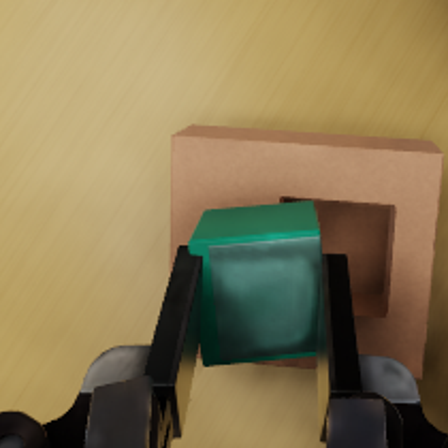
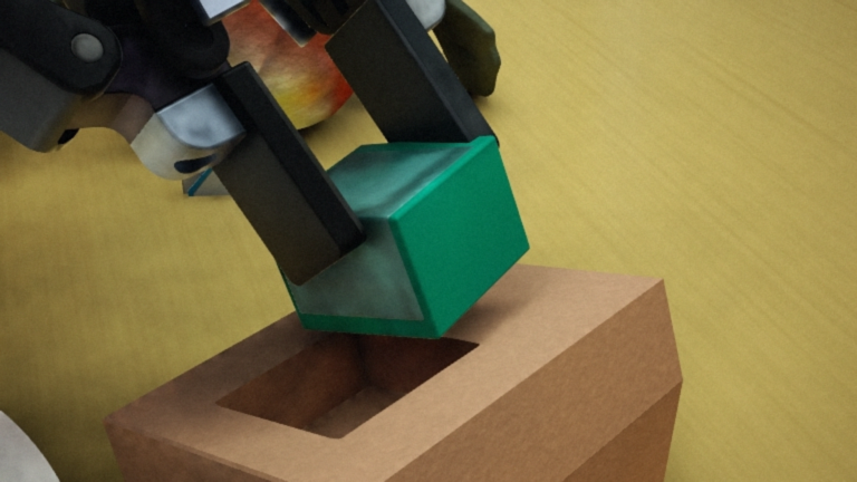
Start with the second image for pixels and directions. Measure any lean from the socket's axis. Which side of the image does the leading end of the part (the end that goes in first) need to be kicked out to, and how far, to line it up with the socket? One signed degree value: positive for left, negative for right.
5°

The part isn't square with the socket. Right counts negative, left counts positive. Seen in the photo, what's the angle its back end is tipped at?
5°

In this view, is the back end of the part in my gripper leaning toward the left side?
Yes

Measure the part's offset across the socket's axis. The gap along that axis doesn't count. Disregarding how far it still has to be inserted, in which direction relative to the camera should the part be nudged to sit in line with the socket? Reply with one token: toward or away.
toward

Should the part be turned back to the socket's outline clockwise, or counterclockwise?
clockwise

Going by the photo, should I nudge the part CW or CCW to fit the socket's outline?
Nudge it 7° CW.

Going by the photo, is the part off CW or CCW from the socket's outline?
It's off 7° CCW.

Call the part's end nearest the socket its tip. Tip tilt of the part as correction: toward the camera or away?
As correction, the tip should be tilted 4° toward the camera.

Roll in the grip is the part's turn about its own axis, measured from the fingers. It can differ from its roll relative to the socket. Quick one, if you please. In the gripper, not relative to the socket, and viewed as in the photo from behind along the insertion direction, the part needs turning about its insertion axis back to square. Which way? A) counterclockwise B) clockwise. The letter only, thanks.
B

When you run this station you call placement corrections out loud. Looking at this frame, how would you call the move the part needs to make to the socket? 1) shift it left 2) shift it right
1

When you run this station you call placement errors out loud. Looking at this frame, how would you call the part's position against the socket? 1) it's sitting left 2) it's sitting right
2

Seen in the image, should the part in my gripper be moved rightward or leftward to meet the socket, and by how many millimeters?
Leftward, 17.7 mm
